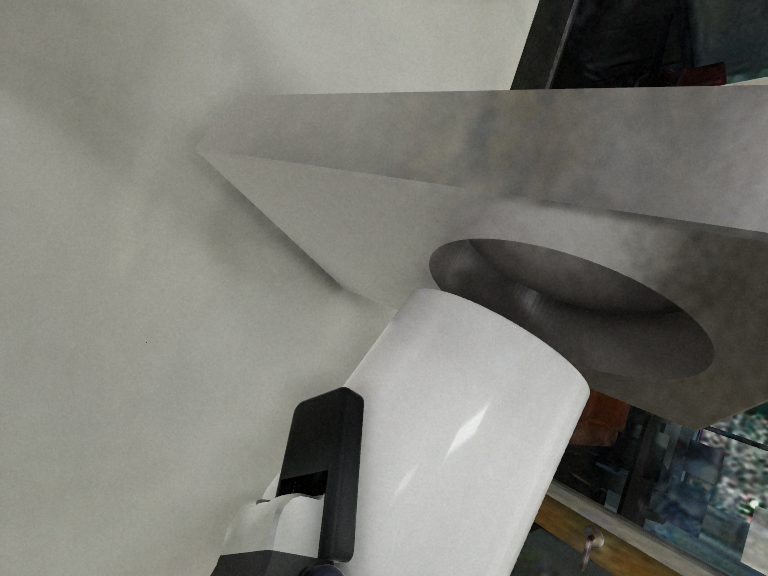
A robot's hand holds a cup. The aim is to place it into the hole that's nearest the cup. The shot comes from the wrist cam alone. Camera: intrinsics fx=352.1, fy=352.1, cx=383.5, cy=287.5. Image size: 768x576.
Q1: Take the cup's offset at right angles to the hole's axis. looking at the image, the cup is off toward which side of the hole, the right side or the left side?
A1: the left side
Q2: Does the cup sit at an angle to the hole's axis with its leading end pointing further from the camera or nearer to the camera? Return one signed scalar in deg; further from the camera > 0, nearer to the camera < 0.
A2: 0
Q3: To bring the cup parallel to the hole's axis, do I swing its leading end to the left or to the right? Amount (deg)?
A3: 5° left
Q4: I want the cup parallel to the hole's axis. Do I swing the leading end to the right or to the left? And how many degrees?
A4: 5° left
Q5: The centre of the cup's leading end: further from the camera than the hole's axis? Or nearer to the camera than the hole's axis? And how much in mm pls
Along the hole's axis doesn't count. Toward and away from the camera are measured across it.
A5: 26 mm further
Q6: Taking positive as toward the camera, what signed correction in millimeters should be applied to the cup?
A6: +26 mm
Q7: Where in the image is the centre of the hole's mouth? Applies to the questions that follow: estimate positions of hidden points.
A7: [543, 315]
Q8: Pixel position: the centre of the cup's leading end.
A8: [491, 342]
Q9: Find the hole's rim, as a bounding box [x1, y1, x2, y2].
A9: [429, 239, 714, 379]
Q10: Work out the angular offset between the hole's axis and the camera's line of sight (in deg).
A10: 69
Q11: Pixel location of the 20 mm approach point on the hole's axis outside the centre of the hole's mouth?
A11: [515, 381]
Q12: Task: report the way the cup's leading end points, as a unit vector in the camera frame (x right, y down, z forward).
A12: [0.56, -0.80, 0.20]
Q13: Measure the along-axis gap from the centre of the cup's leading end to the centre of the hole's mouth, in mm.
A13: 7
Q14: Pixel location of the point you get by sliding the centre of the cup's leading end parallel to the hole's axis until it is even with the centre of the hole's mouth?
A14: [498, 325]
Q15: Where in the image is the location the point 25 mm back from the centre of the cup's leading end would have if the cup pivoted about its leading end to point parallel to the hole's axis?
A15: [460, 408]
